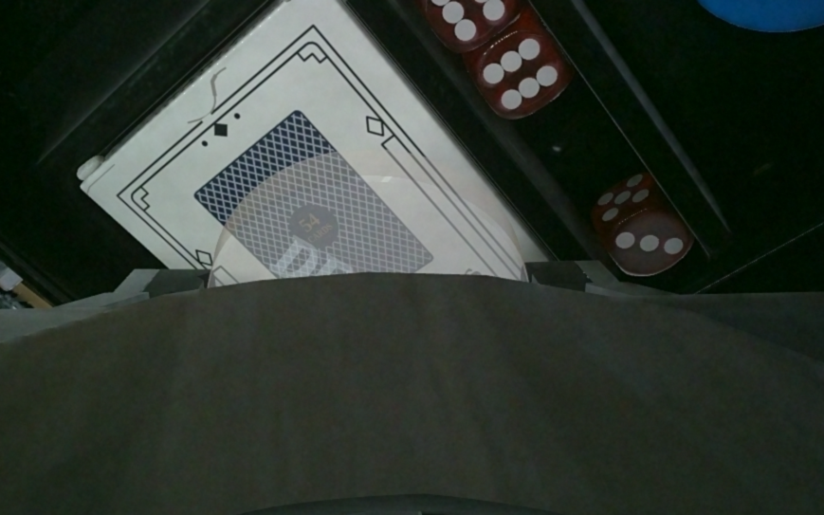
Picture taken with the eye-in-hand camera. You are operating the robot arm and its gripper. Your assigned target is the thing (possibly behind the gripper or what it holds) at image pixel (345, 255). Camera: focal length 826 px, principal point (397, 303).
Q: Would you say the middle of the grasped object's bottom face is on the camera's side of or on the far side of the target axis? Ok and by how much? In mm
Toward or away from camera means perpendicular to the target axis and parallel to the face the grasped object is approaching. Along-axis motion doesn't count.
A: 1.7 mm to the far side
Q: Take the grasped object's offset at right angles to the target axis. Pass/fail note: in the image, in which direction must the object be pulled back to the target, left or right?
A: Left
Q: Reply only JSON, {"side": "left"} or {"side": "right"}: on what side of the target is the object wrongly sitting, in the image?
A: {"side": "right"}
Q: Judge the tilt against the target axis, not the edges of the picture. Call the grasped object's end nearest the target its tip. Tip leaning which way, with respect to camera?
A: Toward the camera.
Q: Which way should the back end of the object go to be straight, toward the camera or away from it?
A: Toward the camera, by 4°.
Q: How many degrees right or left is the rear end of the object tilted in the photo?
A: 7° right.
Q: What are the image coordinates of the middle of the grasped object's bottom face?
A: (368, 283)
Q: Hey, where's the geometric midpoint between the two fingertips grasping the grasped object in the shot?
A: (369, 300)
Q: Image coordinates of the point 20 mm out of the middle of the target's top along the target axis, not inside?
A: (331, 311)
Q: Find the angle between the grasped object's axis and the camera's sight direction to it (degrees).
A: 38
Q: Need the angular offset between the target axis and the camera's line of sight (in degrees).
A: 32
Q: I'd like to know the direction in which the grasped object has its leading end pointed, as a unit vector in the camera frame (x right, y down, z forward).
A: [-0.04, -0.64, 0.77]
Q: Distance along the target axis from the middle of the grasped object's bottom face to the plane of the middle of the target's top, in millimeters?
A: 5.9 mm
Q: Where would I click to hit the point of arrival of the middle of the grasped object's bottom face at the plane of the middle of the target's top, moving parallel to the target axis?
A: (371, 268)
